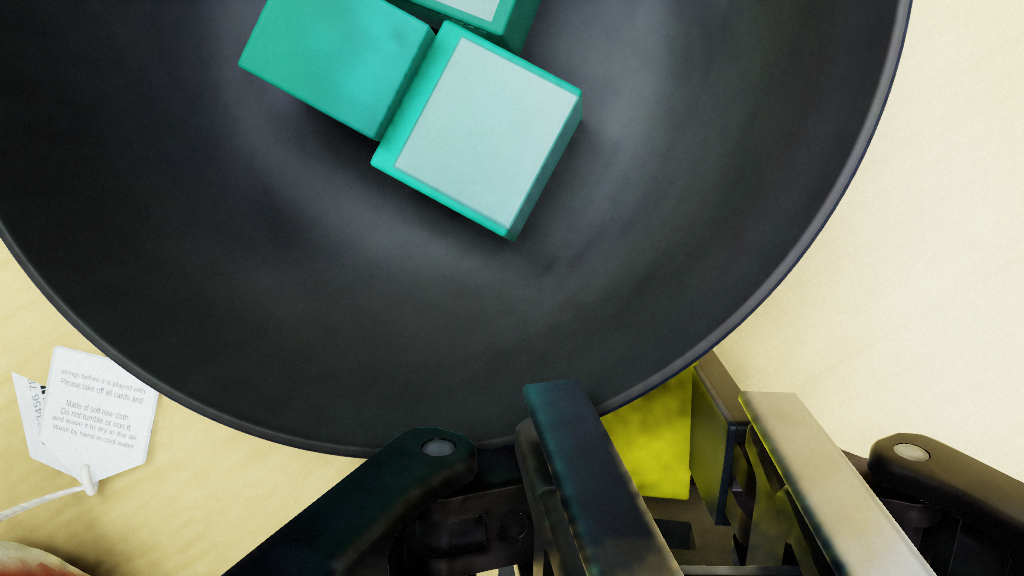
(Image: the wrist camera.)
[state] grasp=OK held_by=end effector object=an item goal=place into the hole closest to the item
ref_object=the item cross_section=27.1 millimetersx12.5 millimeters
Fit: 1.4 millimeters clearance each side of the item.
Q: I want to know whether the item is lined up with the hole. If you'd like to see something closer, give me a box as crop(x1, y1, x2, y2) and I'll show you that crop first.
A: crop(490, 276, 790, 576)
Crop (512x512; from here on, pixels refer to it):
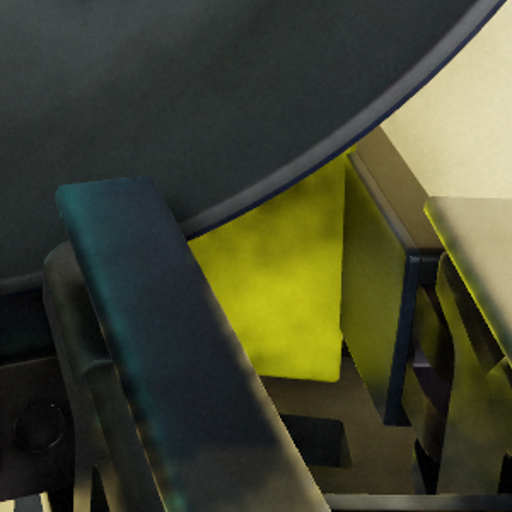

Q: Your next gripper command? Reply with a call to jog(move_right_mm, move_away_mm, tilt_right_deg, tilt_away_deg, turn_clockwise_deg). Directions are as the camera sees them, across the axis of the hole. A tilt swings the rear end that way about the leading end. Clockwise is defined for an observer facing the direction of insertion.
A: jog(0.2, -6.0, 0, 1, 0)

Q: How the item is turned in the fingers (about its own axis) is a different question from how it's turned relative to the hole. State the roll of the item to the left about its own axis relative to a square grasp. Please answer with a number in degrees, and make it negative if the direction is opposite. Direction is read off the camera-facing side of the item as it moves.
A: 10

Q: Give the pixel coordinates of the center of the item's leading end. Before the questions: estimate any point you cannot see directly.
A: [228, 356]

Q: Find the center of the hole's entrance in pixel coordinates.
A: [225, 430]

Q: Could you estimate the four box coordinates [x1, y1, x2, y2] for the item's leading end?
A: [120, 330, 339, 385]

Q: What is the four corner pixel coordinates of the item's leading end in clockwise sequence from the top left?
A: [128, 330], [331, 350], [339, 385], [120, 363]

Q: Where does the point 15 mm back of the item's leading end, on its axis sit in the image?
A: [236, 243]

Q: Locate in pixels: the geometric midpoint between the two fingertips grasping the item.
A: [223, 184]

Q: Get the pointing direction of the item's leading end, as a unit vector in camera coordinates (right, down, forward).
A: [-0.05, 0.99, 0.10]

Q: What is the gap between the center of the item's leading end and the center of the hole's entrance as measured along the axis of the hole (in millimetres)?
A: 7.4 mm

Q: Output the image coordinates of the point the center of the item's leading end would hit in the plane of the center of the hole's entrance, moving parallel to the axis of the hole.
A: [225, 412]
